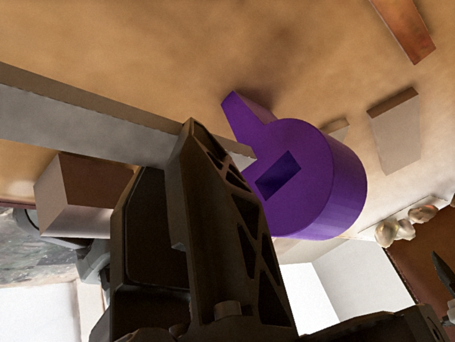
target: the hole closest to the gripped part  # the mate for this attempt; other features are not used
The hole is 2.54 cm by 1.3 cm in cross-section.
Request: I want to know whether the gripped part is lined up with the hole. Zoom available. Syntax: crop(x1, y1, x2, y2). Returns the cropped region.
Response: crop(60, 50, 320, 310)
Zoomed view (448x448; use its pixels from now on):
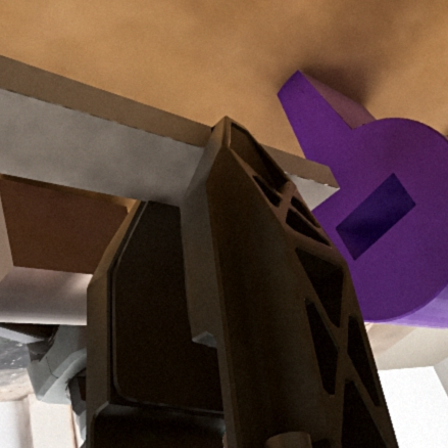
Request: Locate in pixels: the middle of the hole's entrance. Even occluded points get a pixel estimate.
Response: (373, 217)
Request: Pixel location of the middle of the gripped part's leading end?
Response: (308, 198)
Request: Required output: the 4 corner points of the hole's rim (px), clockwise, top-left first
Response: (334, 228), (393, 172), (416, 204), (354, 261)
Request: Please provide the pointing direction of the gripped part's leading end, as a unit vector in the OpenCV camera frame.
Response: [0.61, 0.15, 0.77]
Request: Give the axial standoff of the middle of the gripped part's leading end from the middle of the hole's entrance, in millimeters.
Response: 20.7 mm
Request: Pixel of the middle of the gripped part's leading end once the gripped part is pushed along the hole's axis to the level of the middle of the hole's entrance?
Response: (351, 212)
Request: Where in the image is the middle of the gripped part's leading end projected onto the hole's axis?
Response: (330, 203)
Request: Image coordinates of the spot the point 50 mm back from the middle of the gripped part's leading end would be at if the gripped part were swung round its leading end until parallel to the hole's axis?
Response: (161, 151)
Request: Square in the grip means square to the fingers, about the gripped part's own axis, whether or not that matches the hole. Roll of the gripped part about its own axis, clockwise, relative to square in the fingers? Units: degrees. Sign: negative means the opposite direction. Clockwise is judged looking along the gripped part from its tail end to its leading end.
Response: -1.7
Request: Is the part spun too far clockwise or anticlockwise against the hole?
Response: clockwise
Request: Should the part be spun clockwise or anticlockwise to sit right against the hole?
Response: anticlockwise
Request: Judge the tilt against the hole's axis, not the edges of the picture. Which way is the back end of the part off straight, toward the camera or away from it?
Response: Toward the camera, by 4.0°.
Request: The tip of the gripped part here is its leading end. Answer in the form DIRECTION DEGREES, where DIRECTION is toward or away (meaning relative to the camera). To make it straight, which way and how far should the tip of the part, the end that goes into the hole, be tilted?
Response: toward 4.0
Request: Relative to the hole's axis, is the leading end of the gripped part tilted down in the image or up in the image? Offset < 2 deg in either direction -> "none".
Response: none
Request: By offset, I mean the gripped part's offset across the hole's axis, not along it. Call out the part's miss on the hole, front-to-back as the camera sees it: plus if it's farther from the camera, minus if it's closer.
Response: +8.3 mm
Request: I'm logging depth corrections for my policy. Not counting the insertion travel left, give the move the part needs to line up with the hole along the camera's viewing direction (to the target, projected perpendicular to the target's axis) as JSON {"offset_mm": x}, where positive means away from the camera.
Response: {"offset_mm": -8.3}
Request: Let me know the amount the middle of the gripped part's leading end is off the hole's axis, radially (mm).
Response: 8.4 mm
